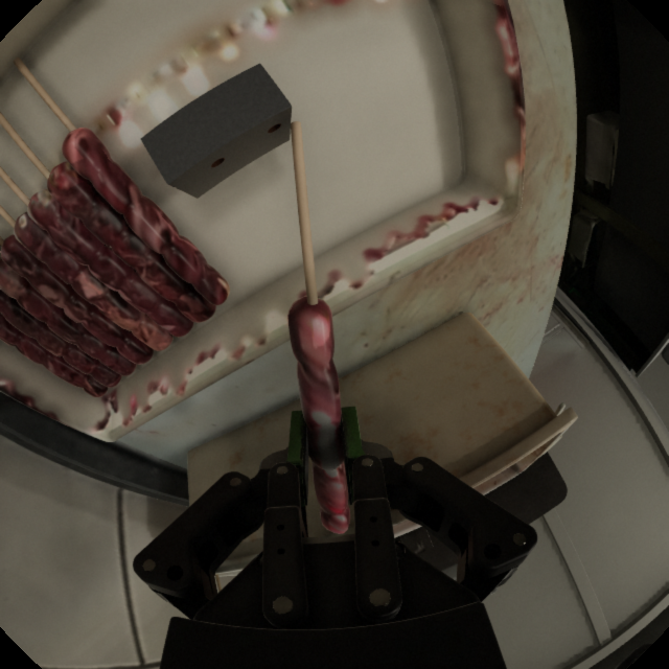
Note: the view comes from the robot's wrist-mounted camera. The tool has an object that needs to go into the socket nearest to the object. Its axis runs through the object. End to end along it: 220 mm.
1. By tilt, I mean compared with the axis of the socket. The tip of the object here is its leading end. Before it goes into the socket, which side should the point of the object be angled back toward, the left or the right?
It should be angled back toward the left.
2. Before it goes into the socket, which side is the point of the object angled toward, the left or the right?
It's angled toward the right.
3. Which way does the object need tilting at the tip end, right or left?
Left
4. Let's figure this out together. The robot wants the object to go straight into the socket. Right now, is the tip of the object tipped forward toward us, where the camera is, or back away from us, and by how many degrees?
Back away from us, 4 degrees.
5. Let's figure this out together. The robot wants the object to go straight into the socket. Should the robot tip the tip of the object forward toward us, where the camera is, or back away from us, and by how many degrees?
Forward toward us, 4 degrees.
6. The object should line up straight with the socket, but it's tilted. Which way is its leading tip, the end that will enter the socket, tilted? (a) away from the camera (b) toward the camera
a
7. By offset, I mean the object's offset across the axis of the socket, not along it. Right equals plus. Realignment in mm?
-8 mm
